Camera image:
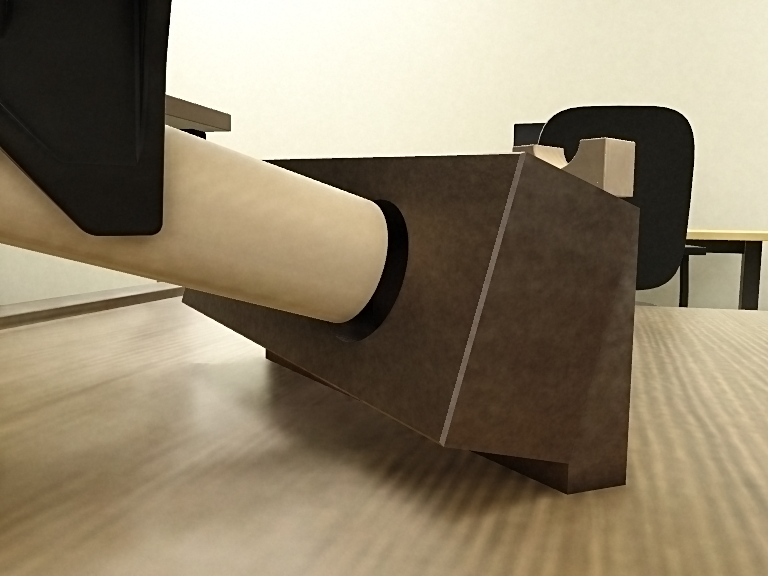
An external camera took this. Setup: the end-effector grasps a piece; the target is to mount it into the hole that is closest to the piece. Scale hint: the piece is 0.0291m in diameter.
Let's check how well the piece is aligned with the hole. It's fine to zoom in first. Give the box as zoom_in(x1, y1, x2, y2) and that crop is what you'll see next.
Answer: zoom_in(130, 10, 520, 400)
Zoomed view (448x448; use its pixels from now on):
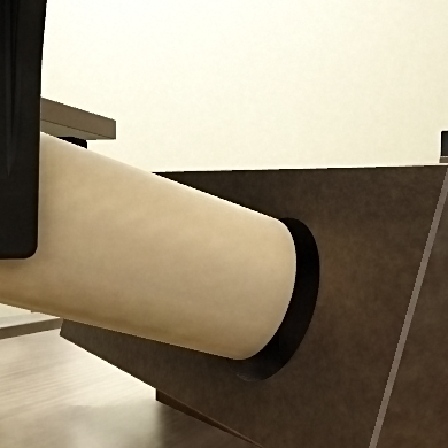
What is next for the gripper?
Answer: Shift the piece 5.0 mm nearer to the camera. Then push it straight in.
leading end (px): (252, 288)
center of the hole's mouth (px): (266, 298)
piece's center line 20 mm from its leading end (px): (163, 261)
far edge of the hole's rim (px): (227, 286)
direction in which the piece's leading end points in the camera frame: [0.79, 0.23, 0.56]
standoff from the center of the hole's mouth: 0.9 mm
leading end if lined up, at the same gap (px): (263, 297)
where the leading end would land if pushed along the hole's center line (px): (255, 289)
